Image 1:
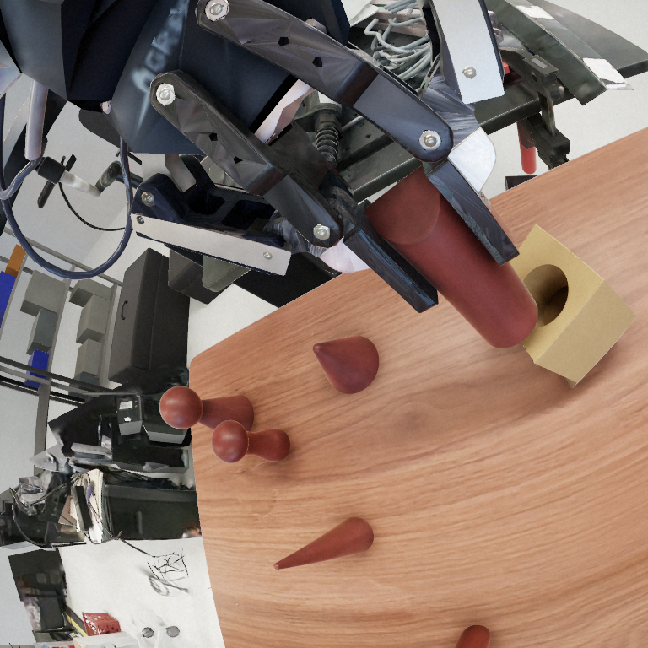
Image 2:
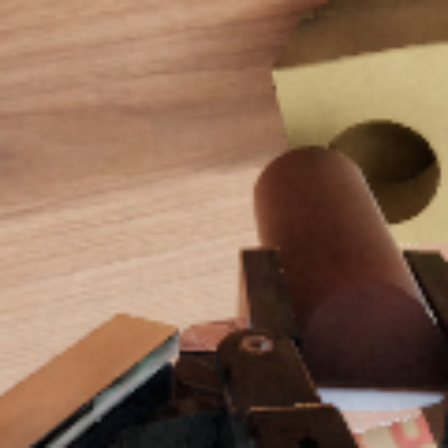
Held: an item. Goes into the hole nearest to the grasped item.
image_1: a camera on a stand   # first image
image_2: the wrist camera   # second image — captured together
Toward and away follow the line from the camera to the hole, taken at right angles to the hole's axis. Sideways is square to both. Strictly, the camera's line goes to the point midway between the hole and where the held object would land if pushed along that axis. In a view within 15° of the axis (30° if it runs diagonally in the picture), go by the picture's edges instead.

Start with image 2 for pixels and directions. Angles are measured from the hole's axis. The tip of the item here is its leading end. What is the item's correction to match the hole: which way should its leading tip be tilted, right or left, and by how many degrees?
Right, 15.2 degrees
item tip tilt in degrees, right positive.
-15.2
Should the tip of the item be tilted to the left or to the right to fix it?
The tip should be tilted to the right.
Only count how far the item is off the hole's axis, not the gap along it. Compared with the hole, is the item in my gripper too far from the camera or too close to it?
It's too far from the camera.
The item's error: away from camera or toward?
Away from the camera.
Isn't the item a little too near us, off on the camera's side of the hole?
No
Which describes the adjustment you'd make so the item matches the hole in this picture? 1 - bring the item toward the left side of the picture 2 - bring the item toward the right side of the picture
2
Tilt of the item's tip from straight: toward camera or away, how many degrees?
Away, 7.3°
